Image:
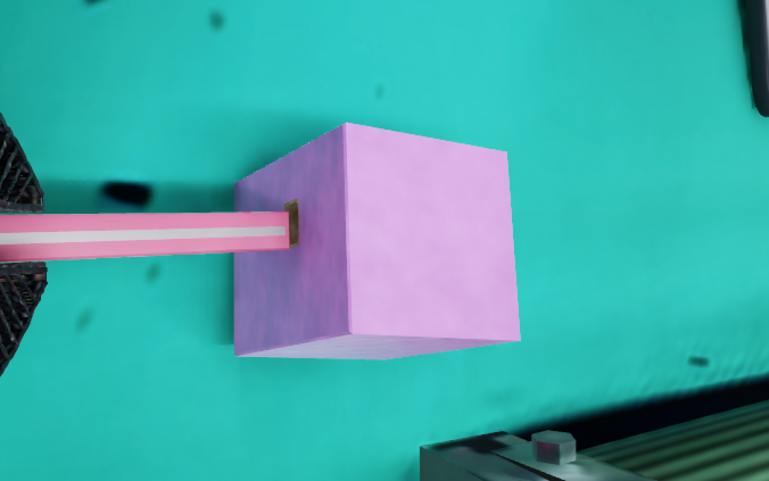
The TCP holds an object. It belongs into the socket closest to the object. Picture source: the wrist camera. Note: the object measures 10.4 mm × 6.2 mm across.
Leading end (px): (283, 230)
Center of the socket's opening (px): (291, 224)
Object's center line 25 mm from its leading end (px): (206, 233)
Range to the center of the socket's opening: 25.6 cm
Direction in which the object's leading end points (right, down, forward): [0.75, -0.02, 0.66]
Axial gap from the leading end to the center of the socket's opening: 5 mm
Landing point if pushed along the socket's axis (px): (299, 232)
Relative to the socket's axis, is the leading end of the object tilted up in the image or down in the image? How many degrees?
6° up
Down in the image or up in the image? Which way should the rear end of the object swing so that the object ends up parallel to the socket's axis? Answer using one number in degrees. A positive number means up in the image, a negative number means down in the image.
6
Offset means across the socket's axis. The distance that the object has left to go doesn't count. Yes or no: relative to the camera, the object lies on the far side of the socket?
No
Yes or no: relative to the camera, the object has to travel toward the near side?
No
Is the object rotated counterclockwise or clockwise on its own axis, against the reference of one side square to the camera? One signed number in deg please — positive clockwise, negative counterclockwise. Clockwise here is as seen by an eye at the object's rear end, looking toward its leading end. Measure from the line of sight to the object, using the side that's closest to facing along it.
0
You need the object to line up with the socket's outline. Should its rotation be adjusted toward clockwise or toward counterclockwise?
It should be adjusted toward counterclockwise.
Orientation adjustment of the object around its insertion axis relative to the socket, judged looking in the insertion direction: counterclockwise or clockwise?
counterclockwise
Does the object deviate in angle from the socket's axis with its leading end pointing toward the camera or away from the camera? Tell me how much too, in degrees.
10° away
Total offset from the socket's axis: 5 mm
